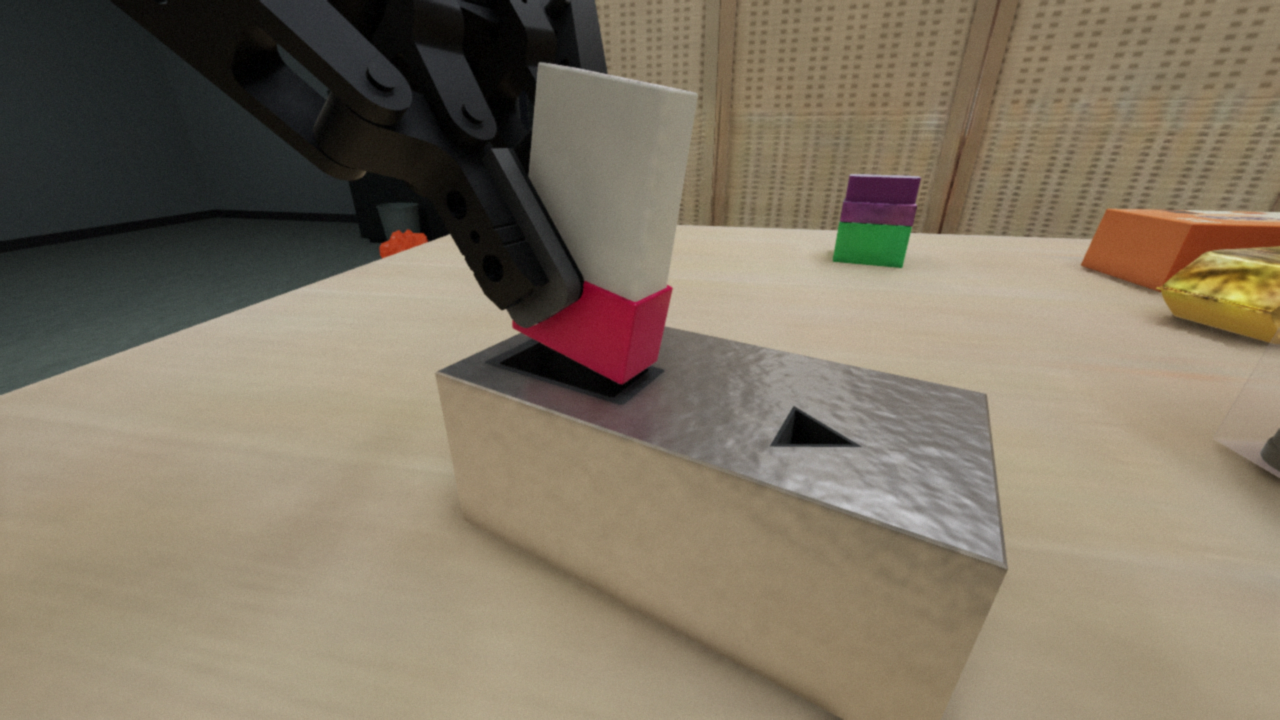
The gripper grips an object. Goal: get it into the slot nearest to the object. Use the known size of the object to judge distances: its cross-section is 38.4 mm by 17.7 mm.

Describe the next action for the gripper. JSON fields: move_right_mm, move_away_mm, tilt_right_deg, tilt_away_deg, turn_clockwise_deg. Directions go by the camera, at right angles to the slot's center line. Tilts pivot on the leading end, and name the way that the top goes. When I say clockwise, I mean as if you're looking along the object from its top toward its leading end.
{"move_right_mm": -3.3, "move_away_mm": 2.4, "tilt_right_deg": -8, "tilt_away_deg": 7, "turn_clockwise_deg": -3}

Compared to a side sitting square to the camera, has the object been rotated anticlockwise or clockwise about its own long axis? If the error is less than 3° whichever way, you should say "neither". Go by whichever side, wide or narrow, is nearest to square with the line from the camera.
Clockwise

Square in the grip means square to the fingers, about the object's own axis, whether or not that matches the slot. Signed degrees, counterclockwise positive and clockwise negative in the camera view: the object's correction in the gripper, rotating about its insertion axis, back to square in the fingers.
2°

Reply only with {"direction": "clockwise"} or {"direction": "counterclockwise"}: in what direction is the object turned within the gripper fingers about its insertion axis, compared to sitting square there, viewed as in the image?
{"direction": "clockwise"}
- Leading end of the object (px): (583, 344)
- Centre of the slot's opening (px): (573, 366)
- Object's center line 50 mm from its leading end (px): (607, 153)
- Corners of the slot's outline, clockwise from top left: (498, 363), (541, 341), (650, 369), (613, 398)
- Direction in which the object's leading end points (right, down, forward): [-0.16, 0.85, 0.51]
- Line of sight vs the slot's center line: 64°
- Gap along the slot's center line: 7.7 mm
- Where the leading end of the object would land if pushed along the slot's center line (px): (585, 369)
